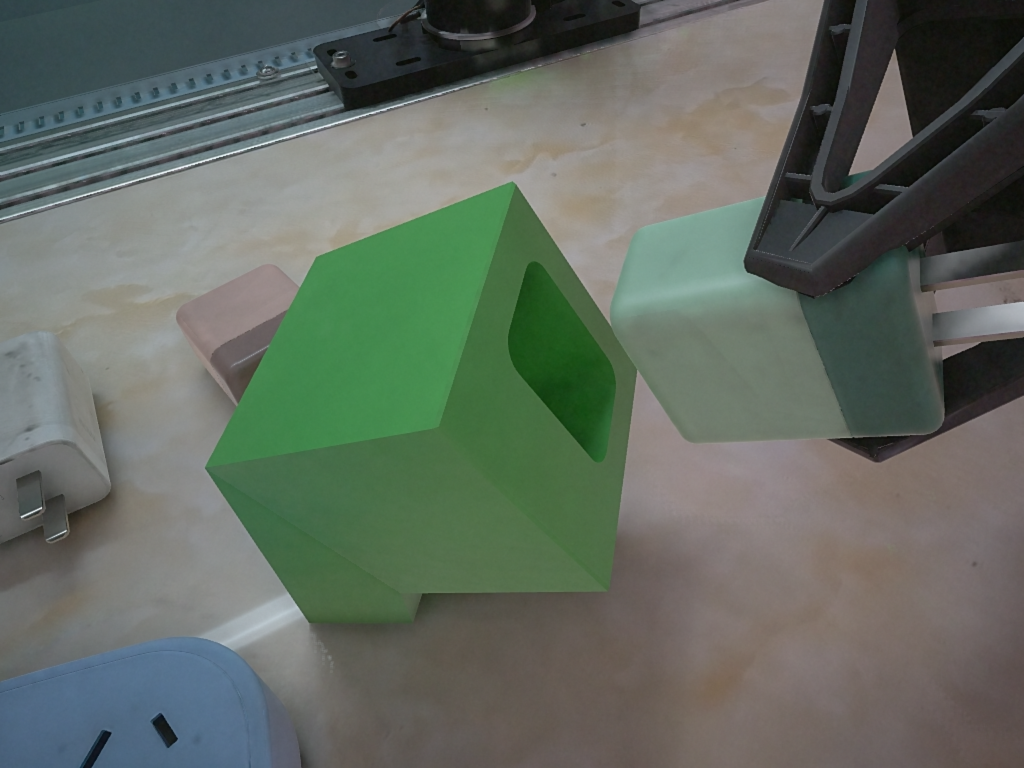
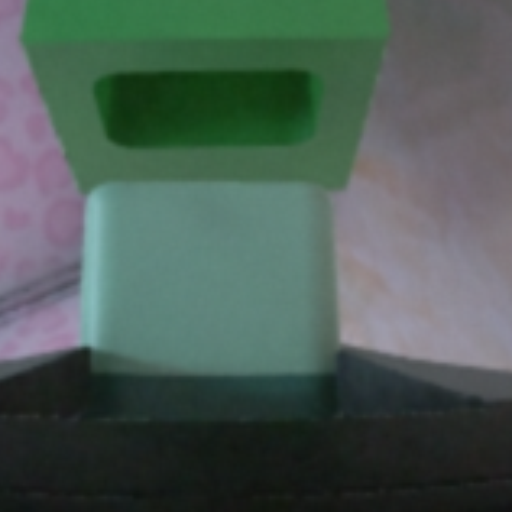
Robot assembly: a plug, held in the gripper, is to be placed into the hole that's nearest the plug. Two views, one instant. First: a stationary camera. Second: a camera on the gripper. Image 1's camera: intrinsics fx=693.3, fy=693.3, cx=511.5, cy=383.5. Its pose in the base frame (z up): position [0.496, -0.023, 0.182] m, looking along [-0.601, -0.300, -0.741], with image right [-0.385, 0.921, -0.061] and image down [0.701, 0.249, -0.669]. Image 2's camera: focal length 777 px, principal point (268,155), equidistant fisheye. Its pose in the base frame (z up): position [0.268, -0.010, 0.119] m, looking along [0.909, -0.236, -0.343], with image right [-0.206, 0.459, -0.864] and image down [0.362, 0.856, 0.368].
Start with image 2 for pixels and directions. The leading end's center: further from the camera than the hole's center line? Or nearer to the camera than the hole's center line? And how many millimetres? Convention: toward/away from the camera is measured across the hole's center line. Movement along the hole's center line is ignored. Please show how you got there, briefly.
Image 2: leading end at (210,203), hole at (209,111)
Image 1: leading end at (659,341), hole at (568,365)
Let g be the gap along the axis, d the offset away from image 2's camera, and s the offset to the right in image 2
s ≈ 0.1 mm
In image 2 it looks 16.1 mm out along the axis: 0.85 g + 0.52 d = 16.1
In image 1 it looks 18.2 mm out along the axis: 0.89 g - 0.32 d + 0.32 s = 18.2
Solving: g = 19.9 mm, d = -1.5 mm
=> nearer, 1.5 mm
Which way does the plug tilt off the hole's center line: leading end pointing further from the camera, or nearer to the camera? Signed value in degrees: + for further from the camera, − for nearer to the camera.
-6
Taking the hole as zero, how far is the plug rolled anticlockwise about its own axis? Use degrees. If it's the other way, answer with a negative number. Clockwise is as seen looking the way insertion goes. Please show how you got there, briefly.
Across its leading end, its midline runs from (97,202) to (322,203)
Matched to the hole, that would run from (97,203) to (323,202)
So it's rolled about 2° clockwise
=> -2
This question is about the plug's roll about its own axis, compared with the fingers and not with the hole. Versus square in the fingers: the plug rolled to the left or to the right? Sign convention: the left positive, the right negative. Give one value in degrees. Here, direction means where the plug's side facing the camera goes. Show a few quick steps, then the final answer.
Across its leading end, its midline runs from (97,202) to (322,203)
Square in the fingers, that would run from (97,202) to (322,203)
So it's rolled about 0°
=> 0
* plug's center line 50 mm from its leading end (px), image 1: (960,299)
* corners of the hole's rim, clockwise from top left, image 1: (531,249), (618,373), (603,472), (502,354)
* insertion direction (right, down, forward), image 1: [-0.83, 0.17, 0.53]
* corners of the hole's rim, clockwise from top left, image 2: (87,73), (326,69), (313,145), (109,148)
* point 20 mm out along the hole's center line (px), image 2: (209,207)
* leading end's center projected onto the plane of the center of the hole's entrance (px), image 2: (209,107)
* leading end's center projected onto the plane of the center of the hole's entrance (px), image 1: (570,359)
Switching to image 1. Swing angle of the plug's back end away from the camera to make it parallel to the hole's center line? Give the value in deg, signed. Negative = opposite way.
5
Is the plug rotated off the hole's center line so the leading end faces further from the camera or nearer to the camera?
further
